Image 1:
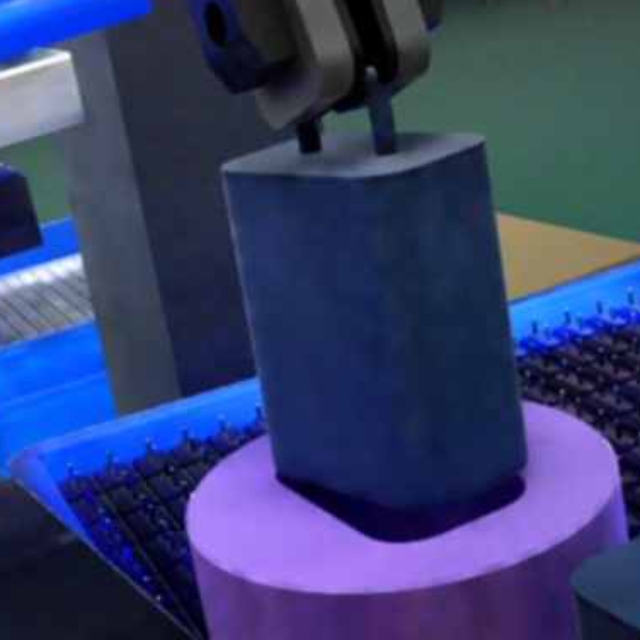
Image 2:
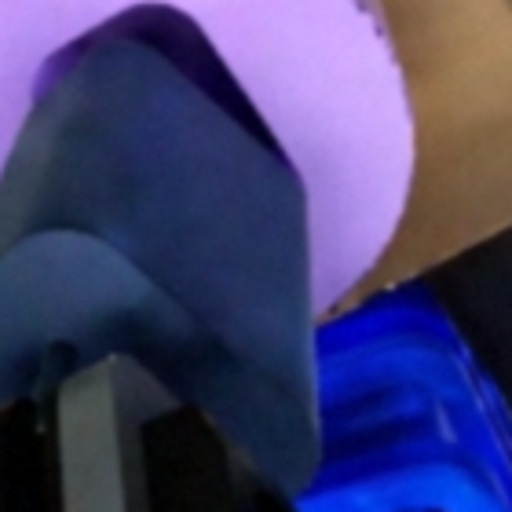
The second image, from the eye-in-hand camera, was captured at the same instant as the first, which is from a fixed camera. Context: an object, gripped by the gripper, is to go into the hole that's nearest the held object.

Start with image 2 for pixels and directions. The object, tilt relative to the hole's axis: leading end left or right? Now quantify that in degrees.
0 degrees
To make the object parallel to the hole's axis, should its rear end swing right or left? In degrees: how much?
0 degrees
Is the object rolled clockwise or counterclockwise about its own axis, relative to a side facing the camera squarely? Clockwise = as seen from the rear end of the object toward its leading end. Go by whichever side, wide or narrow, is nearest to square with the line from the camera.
Clockwise
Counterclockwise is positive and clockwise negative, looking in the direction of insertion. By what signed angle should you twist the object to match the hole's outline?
-14°
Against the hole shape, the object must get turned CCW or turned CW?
CW
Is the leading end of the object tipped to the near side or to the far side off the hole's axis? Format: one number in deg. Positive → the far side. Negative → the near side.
-2
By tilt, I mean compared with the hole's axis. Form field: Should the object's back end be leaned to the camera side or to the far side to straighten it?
The back end should be leaned 2° to the camera side.
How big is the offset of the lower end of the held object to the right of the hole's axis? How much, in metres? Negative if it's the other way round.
-0.0002
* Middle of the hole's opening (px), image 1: (394, 478)
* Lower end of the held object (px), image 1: (398, 466)
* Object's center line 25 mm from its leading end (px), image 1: (372, 305)
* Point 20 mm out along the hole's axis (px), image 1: (372, 351)
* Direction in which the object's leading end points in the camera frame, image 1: [0.18, 0.96, 0.22]
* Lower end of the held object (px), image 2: (163, 168)
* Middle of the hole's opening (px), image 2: (168, 147)
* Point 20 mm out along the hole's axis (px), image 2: (156, 220)
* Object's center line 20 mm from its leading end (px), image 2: (149, 249)
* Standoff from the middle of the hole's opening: 0.0007 m
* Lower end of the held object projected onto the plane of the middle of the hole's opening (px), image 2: (163, 165)
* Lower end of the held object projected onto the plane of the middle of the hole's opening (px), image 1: (398, 470)
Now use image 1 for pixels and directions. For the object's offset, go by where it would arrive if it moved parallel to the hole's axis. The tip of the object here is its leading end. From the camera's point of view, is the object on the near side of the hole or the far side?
The far side.
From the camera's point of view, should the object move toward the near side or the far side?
Toward the near side.
